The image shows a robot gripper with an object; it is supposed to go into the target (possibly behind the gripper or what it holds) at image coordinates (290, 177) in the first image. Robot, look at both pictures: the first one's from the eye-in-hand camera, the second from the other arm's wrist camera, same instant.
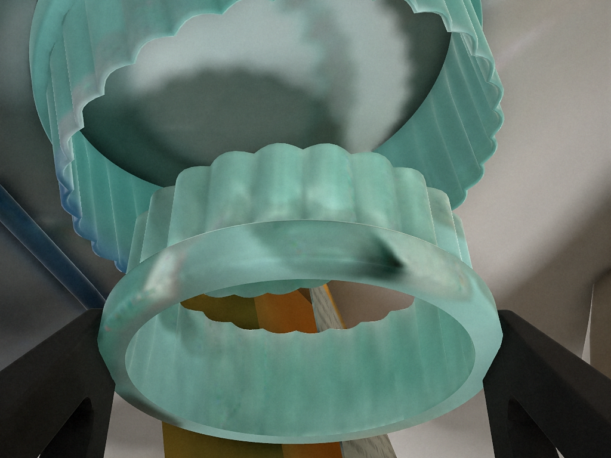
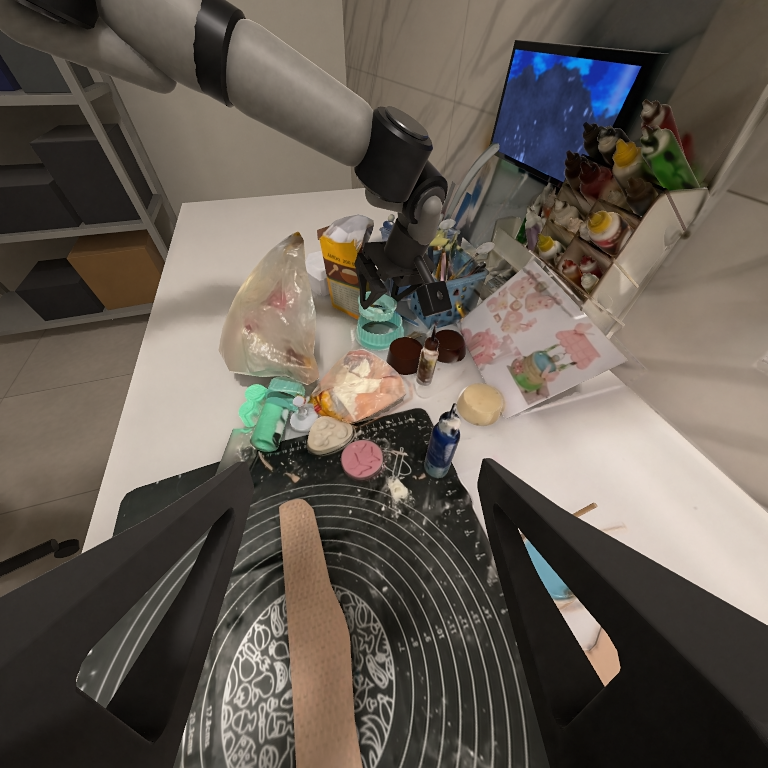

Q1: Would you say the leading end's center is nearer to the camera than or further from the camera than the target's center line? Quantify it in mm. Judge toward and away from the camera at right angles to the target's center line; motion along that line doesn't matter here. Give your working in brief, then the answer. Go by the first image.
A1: The first image: leading end at (298, 256), target at (290, 177)
The second image: leading end at (375, 312), target at (379, 320)
Let g be the gap along the axis, d the offset away from the first image's camera, and s the offset to the right in the first image
s ≈ -2.1 mm
In the first image it looks 15.0 mm out along the axis: 0.75 g + 0.66 d + 0.01 s = 15.0
In the second image it looks -7.2 mm across the axis (right is positive): -0.72 d - 0.7 s = -7.2
Solving: g = 9.4 mm, d = 12.0 mm
So: 12.0 mm further
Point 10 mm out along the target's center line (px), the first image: (301, 218)
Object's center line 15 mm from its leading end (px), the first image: (299, 325)
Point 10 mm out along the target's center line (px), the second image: (379, 315)
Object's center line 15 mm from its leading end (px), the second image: (377, 305)
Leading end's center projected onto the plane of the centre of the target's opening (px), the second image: (375, 316)
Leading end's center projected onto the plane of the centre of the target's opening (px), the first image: (289, 219)
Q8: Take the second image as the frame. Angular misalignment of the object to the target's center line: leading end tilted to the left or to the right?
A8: Left
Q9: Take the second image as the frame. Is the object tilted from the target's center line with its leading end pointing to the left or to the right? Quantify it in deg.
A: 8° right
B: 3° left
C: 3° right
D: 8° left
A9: D
